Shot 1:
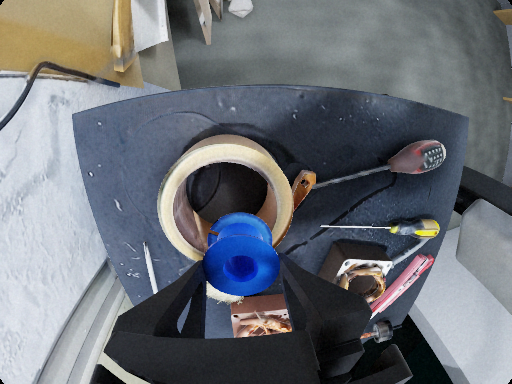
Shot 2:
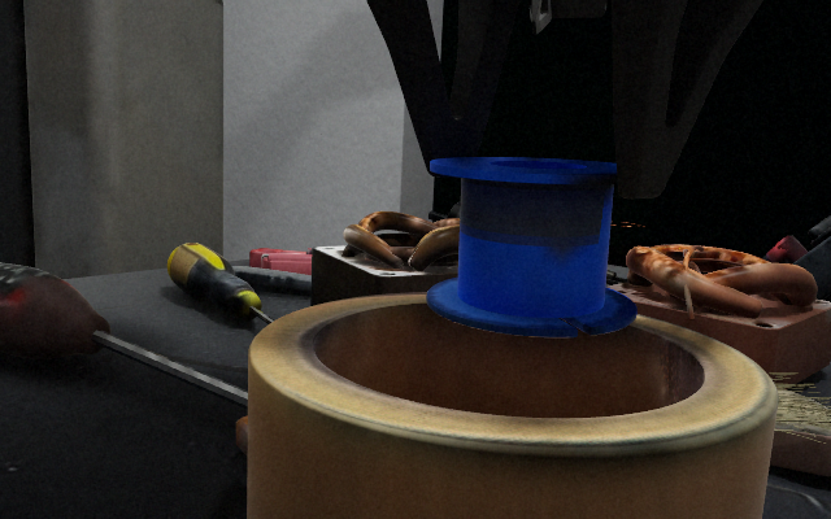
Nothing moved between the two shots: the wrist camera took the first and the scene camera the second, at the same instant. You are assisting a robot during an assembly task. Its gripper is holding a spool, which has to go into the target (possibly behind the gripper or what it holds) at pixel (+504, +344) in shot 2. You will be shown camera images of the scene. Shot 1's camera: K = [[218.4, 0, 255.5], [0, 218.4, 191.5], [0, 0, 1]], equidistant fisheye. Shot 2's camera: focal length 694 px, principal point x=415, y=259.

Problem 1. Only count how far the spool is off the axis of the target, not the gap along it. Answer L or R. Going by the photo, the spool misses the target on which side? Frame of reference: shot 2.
R

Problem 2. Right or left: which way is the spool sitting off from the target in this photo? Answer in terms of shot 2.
right

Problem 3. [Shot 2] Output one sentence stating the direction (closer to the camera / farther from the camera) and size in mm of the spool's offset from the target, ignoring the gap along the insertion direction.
The spool is 24.2 mm farther from the camera.

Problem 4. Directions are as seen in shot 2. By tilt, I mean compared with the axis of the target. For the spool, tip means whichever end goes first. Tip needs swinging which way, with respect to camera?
Toward the camera.

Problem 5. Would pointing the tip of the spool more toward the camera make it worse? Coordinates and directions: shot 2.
No
